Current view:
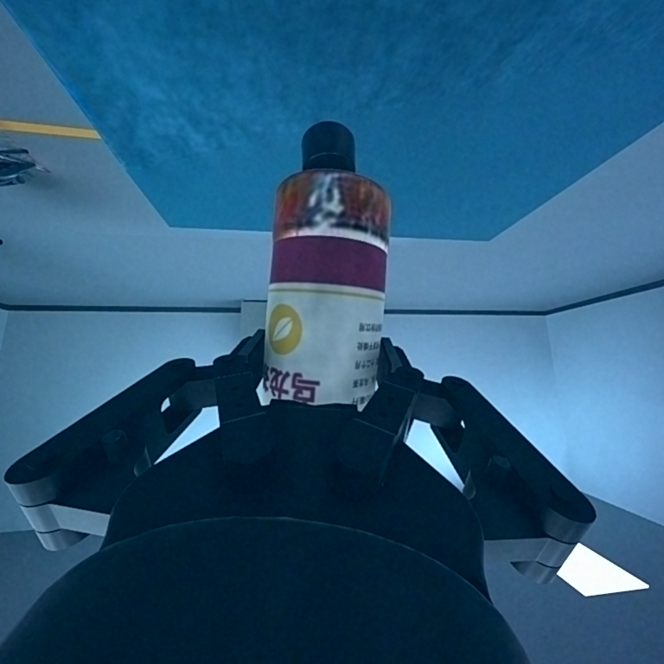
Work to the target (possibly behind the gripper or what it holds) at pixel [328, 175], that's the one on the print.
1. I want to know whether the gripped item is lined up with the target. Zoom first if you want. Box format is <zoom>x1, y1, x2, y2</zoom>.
<zoom>130, 110, 450, 430</zoom>
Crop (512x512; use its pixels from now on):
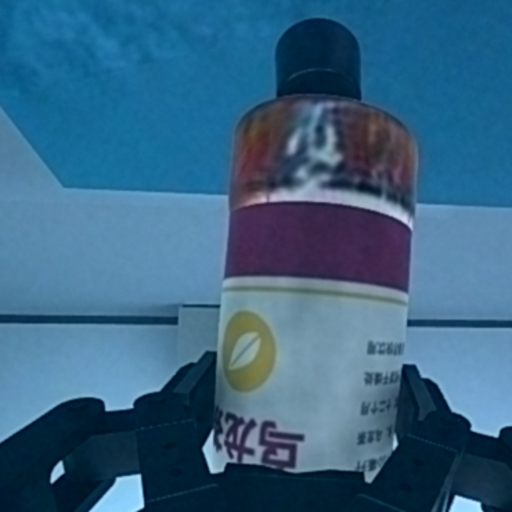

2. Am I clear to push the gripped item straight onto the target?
No. Tilt the gripped item's back end 6° right and 13° to the near side, pivoting on its leading end. Move the gripped item 2.3 mm left. Then push it straight on.

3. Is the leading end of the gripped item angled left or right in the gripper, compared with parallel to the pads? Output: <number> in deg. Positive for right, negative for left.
1

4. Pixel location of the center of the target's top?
(318,104)

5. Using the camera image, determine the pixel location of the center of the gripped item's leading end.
(326,139)

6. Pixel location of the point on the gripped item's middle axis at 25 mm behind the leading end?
(320,212)

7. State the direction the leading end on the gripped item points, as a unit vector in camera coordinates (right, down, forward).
[0.08, -0.99, -0.06]

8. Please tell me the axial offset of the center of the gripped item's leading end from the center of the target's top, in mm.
14.0

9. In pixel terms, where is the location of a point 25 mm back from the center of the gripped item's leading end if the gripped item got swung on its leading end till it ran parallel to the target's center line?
(327,205)

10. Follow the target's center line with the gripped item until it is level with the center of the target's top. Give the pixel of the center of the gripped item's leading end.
(325,104)

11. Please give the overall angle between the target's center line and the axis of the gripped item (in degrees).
15
